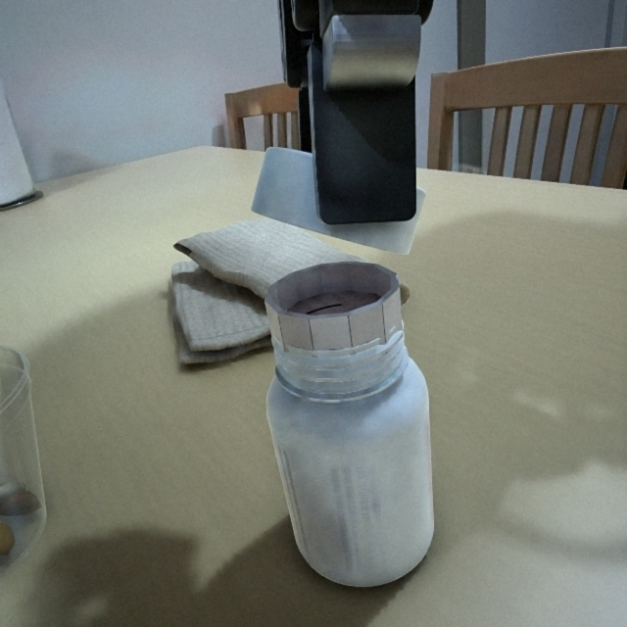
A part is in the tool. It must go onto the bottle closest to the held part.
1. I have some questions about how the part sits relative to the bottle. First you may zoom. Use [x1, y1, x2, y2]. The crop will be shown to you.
[210, 130, 460, 380]
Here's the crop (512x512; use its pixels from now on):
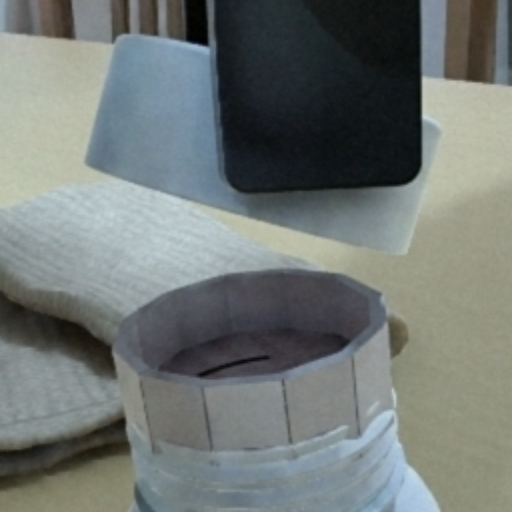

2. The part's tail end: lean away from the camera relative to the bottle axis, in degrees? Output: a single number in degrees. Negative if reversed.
15

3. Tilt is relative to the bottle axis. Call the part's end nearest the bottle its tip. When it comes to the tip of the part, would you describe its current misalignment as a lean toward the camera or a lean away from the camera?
Toward

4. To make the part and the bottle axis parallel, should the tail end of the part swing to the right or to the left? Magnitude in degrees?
23 degrees left

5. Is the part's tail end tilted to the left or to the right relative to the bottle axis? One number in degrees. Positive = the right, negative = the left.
23

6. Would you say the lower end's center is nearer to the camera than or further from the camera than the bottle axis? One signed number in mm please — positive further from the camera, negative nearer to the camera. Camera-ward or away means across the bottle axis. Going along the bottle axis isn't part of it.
2.3

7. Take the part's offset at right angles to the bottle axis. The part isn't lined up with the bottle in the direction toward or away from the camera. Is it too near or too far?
Too far

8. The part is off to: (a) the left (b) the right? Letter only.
b

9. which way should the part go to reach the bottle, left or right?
left

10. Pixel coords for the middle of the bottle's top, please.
(248, 320)

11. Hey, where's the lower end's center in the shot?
(245, 209)

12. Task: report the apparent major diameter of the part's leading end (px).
334

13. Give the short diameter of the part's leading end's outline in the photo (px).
14

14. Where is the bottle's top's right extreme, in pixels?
(387, 301)

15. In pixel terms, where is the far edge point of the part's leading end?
(228, 198)

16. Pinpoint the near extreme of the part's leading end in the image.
(267, 223)

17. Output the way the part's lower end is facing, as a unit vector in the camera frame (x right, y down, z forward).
[-0.27, 0.94, 0.20]

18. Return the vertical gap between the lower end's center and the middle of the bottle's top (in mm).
15.0

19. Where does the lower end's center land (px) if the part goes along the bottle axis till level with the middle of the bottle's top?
(258, 312)

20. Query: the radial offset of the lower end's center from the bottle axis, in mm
2.7
